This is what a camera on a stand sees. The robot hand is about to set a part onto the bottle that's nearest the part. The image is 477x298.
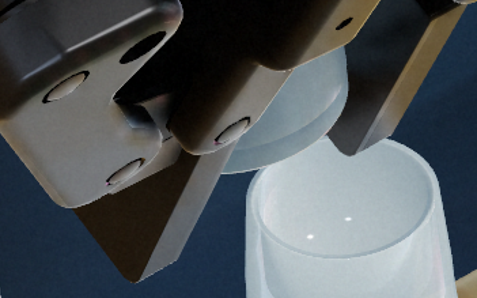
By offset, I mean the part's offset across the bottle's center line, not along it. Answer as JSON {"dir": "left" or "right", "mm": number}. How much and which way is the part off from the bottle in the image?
{"dir": "left", "mm": 13.1}

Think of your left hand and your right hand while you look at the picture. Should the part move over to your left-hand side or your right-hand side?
It should move over to the right-hand side.

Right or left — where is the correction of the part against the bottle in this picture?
Right

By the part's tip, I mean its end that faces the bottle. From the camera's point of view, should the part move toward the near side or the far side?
Toward the near side.

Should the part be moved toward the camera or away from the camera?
toward the camera

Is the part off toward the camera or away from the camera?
away from the camera

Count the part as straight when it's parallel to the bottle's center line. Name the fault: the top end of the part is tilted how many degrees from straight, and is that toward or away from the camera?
2 degrees away from the camera

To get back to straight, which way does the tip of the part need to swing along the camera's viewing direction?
Away from the camera

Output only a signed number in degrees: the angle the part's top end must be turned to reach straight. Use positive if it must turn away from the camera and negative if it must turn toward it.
-2
